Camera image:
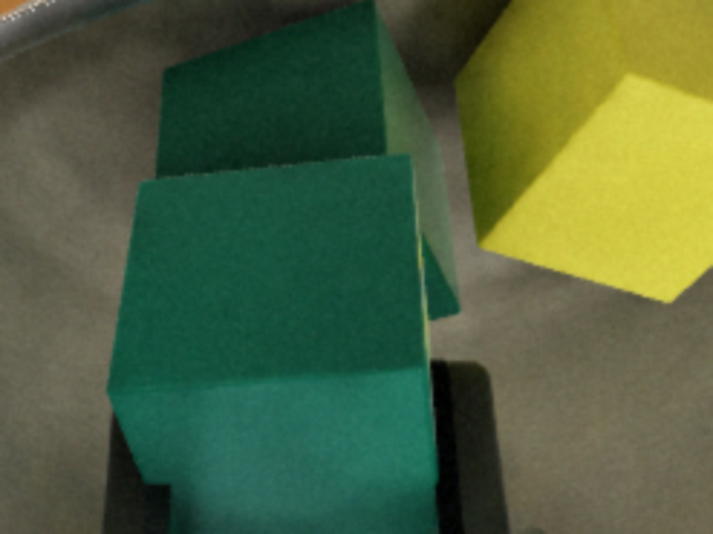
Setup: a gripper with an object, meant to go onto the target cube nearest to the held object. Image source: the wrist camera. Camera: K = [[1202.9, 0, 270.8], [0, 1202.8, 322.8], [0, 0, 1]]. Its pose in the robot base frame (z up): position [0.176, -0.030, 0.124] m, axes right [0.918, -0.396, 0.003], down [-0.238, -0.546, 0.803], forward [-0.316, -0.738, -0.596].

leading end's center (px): [292, 261]
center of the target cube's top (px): [311, 278]
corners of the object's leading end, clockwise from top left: [137, 177], [411, 149], [429, 334], [193, 353]
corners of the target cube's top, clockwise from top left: [146, 236], [388, 165], [464, 315], [250, 368]
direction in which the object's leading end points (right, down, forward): [0.03, -0.75, 0.67]
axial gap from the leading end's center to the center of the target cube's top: 3.3 mm
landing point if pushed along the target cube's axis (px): [292, 239]
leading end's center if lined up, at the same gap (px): [312, 299]
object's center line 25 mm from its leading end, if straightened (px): [295, 450]
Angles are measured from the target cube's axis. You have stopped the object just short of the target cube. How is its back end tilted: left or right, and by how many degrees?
Left, 2°
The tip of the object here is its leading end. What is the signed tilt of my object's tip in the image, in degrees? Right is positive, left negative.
2°
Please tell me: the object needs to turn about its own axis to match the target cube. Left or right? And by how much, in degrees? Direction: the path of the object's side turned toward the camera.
left, 14 degrees
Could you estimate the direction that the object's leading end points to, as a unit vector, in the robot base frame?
[0.00, -0.10, -1.00]
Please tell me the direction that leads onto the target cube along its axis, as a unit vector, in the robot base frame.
[0.00, 0.00, -1.00]
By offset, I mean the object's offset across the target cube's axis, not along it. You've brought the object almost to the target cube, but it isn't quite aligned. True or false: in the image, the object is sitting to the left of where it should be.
True
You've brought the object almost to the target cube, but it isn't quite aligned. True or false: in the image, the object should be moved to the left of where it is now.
False
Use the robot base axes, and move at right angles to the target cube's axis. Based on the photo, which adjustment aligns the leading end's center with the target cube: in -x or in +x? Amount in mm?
-x, 0.6 mm
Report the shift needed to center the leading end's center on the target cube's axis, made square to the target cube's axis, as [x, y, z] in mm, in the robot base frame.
[-0.6, -7.6, 0.0]
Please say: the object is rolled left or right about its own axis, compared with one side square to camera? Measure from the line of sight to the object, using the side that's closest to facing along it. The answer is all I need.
left
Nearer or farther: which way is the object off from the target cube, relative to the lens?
Nearer
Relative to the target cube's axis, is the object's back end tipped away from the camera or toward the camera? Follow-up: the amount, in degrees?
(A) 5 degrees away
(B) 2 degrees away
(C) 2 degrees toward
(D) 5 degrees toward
D
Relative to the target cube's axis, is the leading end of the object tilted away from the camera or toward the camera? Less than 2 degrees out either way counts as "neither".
away
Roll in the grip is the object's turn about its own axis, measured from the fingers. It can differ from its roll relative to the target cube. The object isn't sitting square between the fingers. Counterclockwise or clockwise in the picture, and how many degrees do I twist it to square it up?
Clockwise, 7°
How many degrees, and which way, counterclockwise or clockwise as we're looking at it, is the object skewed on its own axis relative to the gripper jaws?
7 degrees counterclockwise
